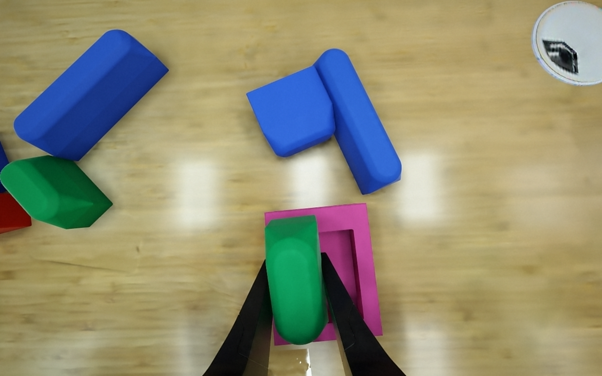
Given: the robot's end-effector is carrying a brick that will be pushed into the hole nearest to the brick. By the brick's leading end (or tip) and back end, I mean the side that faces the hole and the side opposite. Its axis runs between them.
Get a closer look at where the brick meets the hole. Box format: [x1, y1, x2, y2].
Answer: [160, 136, 400, 376]
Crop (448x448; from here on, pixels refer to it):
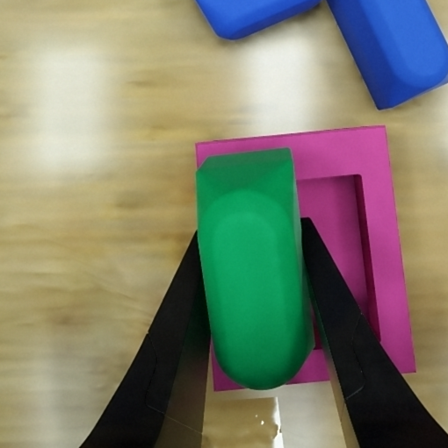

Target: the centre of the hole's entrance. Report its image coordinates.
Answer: [329, 260]

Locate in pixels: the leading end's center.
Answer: [258, 234]

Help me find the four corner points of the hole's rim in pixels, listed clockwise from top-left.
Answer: [279, 181], [361, 173], [381, 343], [295, 351]

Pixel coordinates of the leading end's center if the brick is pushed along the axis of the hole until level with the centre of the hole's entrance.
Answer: [259, 227]

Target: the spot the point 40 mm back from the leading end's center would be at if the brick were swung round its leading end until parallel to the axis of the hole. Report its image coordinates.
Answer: [255, 275]

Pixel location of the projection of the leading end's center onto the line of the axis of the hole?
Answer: [334, 271]

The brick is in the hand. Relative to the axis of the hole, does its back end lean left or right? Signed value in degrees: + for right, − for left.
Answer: -4

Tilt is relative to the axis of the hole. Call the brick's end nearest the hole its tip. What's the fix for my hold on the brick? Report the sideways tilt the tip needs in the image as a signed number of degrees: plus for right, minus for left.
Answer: -4°

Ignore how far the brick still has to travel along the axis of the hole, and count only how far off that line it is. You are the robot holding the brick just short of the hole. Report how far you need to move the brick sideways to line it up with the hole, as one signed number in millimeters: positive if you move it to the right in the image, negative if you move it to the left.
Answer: +24 mm

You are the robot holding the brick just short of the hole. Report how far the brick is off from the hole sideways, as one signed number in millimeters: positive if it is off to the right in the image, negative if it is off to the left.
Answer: -24 mm

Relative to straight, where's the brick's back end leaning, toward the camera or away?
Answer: It's leaning away from the camera.

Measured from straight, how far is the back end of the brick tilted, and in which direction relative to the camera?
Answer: 10°, away from the camera

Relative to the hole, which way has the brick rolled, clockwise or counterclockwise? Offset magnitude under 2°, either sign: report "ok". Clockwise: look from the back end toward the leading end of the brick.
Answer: ok

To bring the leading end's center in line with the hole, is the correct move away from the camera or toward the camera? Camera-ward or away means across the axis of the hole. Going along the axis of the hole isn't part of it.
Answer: away

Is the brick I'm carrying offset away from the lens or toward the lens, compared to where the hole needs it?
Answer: It's offset toward the lens.

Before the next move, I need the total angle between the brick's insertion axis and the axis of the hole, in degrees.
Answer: 10°
